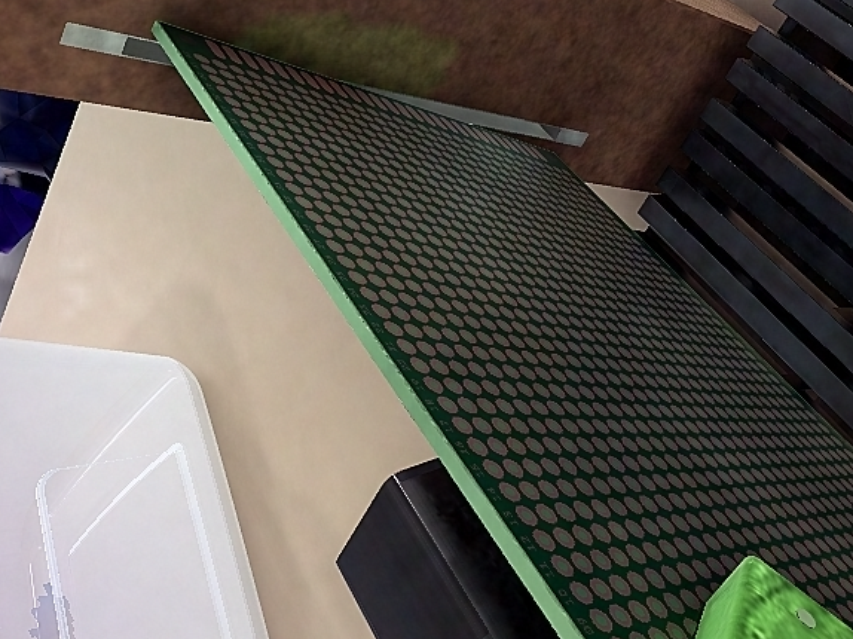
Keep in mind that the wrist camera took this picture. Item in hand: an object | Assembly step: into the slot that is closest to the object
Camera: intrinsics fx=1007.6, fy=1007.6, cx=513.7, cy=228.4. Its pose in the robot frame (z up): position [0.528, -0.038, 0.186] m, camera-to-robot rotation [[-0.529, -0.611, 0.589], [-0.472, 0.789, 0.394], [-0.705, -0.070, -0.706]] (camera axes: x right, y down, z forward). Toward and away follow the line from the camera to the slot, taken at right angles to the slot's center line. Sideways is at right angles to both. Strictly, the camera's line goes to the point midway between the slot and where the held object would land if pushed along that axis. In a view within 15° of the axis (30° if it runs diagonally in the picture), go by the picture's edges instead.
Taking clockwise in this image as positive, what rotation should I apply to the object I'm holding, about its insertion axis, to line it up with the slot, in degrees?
-6°
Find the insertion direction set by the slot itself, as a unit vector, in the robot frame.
[1.00, 0.00, 0.00]
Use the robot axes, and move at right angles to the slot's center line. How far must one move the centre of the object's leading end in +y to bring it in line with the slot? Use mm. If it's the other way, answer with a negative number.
-0.3
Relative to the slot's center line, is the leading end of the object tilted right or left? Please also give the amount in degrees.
1° left
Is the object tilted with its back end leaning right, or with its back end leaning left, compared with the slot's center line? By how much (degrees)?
1° right
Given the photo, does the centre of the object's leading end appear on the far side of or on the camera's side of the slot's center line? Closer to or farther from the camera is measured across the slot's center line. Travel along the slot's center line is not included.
Far side
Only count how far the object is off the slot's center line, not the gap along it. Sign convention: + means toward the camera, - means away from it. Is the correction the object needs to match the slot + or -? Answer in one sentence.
The correction is +.
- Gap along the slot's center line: 0.2 mm
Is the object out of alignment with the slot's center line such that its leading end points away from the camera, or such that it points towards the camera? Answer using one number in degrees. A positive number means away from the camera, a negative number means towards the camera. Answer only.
0
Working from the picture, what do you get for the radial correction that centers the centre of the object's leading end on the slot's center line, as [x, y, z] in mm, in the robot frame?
[0.0, -0.3, 1.6]
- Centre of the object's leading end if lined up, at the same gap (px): (381, 99)
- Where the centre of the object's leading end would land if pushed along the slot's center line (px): (388, 101)
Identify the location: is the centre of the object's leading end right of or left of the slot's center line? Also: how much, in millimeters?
0.6 mm right
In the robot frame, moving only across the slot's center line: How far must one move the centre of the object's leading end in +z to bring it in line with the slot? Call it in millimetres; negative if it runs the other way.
1.6
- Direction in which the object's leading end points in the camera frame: [-0.54, -0.60, 0.59]
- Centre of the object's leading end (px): (389, 102)
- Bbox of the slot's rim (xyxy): [120, 36, 561, 140]
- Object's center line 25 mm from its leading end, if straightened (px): (470, 197)
